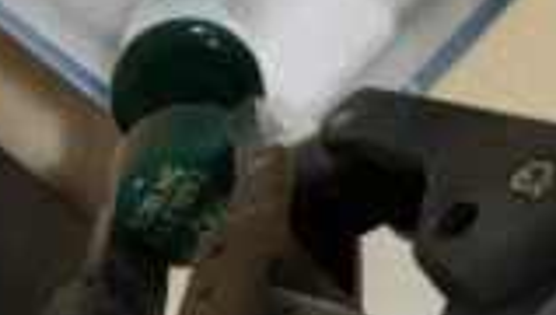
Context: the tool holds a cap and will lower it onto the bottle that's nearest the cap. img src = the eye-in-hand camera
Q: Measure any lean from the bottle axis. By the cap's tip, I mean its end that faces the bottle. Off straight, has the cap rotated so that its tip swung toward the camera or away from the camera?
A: Toward the camera

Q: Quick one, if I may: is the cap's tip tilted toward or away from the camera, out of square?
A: Toward

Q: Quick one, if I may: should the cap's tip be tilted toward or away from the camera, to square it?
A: Away

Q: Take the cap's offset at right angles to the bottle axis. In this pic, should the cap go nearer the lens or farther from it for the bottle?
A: Nearer

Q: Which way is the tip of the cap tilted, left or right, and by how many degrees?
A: Left, 9 degrees

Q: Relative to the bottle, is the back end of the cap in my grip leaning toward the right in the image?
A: Yes
